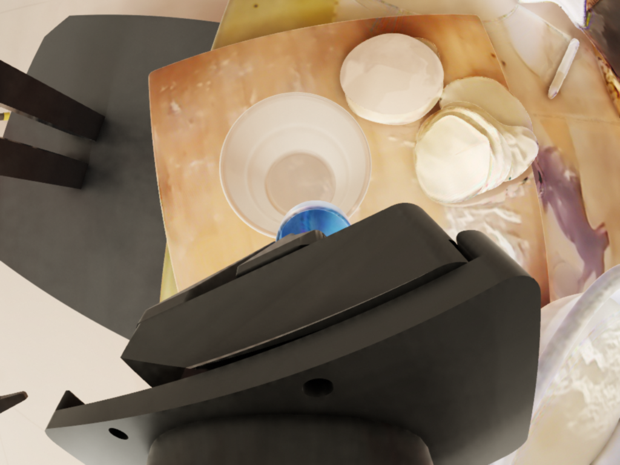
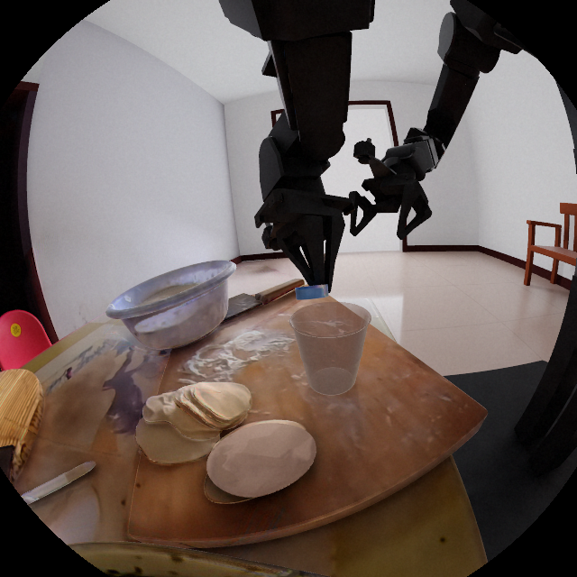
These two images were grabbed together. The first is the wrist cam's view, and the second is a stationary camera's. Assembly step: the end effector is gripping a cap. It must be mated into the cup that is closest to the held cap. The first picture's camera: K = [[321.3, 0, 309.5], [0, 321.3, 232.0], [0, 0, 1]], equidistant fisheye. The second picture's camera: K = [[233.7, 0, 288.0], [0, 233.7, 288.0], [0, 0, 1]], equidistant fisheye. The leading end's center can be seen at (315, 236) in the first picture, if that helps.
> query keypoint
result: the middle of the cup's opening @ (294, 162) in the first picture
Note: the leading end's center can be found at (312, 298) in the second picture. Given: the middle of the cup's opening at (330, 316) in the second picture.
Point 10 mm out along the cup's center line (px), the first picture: (293, 158)
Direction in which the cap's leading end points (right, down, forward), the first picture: [0.02, -0.30, 0.95]
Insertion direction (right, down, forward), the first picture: [0.01, -0.01, 1.00]
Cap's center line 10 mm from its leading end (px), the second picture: (311, 288)
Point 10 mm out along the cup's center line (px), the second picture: (329, 306)
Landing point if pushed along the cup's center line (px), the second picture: (313, 304)
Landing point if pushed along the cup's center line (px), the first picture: (315, 236)
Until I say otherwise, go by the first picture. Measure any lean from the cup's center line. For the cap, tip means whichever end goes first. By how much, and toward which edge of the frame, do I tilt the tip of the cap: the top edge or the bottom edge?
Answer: 17.1° toward the bottom edge
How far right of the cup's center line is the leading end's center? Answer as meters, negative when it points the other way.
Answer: +0.0101
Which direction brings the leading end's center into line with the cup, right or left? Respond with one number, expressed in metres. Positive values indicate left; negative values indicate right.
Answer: +0.0101
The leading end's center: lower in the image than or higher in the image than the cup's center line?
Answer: Lower
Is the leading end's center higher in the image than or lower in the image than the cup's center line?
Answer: Lower
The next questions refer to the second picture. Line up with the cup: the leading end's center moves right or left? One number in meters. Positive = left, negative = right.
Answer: -0.0157
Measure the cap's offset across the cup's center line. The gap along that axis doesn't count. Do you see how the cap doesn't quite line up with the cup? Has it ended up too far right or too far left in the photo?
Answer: It's ended up too far left.
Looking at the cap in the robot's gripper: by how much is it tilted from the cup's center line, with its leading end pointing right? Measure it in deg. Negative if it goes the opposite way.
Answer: +2.3
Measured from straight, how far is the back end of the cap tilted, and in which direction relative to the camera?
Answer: 16.9°, away from the camera
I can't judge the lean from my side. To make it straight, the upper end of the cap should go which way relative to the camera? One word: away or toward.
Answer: toward
